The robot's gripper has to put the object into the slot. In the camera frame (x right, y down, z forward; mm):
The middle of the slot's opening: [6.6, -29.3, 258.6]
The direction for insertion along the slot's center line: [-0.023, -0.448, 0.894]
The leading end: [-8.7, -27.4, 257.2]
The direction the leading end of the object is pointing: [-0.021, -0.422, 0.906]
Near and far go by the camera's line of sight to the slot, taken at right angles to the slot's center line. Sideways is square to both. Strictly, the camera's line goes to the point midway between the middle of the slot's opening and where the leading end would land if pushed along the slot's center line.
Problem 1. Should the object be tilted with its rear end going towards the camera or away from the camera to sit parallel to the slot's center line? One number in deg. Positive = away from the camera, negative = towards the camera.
2
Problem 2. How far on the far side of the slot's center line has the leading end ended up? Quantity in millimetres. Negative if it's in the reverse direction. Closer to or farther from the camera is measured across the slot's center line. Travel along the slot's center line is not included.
0
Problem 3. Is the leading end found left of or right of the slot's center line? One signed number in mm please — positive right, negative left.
-15
